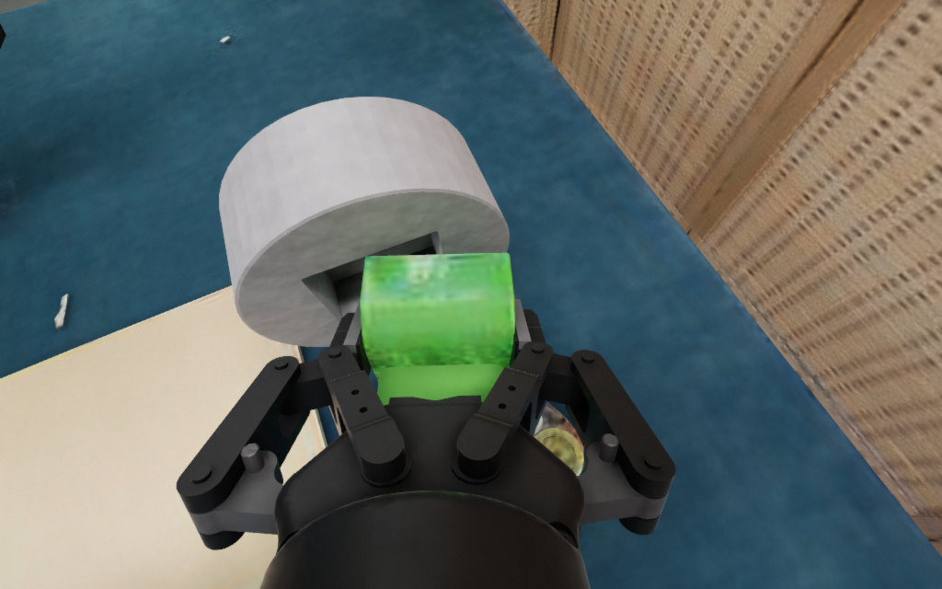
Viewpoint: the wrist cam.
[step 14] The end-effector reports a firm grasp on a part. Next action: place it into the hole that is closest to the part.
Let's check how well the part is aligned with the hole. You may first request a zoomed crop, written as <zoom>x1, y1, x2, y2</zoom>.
<zoom>140, 90, 600, 550</zoom>
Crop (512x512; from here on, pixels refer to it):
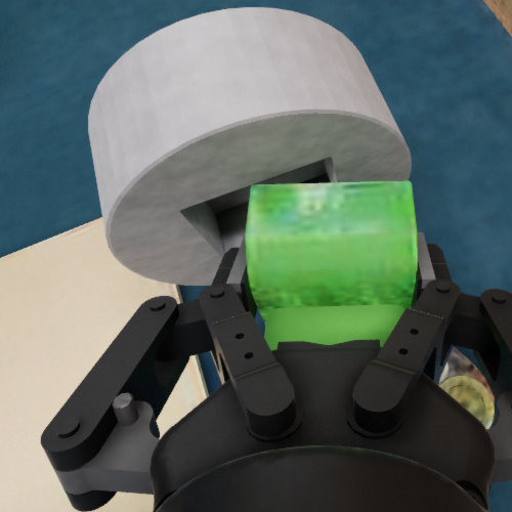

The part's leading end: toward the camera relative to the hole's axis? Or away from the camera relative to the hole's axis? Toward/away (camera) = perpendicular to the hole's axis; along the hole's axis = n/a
Toward

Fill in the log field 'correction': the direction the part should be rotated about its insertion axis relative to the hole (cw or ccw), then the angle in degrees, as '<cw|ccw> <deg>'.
ccw 6

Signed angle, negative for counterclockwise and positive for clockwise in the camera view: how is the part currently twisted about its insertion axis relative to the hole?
6°

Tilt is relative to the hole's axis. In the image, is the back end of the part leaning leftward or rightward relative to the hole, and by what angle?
Leftward, 18°

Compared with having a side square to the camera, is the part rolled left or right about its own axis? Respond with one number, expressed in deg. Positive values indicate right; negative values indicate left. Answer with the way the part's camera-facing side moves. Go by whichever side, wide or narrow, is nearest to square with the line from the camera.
-3

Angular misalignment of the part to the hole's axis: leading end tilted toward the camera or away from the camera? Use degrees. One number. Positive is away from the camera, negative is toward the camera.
+9
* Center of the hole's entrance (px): [274, 216]
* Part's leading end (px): [334, 224]
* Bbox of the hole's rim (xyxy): [178, 156, 346, 264]
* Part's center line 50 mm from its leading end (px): [335, 333]
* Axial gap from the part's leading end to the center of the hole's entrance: 15.6 mm
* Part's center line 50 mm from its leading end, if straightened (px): [376, 329]
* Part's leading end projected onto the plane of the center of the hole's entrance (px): [323, 195]
